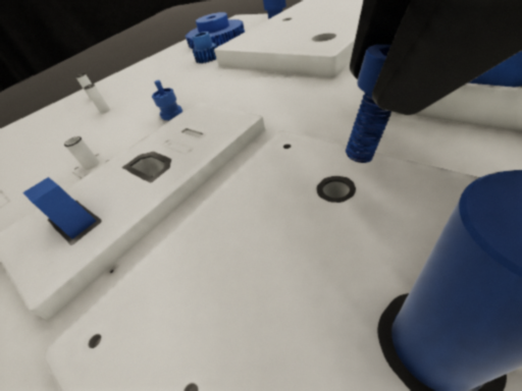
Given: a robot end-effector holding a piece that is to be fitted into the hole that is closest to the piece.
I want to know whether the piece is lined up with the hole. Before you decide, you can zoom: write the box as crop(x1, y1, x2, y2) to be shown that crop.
crop(280, 80, 440, 240)
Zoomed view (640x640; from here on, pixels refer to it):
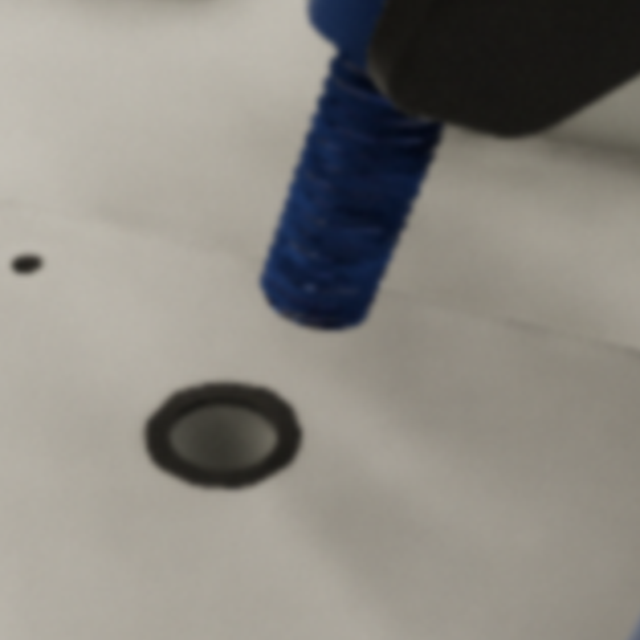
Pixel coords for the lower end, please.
(312, 297)
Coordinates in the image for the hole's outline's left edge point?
(169, 430)
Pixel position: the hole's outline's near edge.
(218, 471)
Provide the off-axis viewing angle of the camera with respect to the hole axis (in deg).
45.2°
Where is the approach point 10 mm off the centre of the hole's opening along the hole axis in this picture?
(225, 342)
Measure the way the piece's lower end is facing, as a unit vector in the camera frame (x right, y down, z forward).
[-0.04, 0.70, 0.71]
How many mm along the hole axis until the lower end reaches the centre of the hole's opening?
12.7 mm
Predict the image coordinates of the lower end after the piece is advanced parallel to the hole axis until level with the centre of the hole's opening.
(300, 418)
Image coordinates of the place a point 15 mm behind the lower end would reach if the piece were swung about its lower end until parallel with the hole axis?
(330, 115)
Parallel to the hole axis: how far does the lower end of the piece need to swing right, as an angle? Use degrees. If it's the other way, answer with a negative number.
12.1
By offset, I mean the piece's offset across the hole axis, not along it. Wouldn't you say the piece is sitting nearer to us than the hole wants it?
No
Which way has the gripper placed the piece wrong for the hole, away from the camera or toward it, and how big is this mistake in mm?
Away from the camera, 2.2 mm.
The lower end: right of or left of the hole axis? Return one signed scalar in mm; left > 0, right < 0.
-6.2
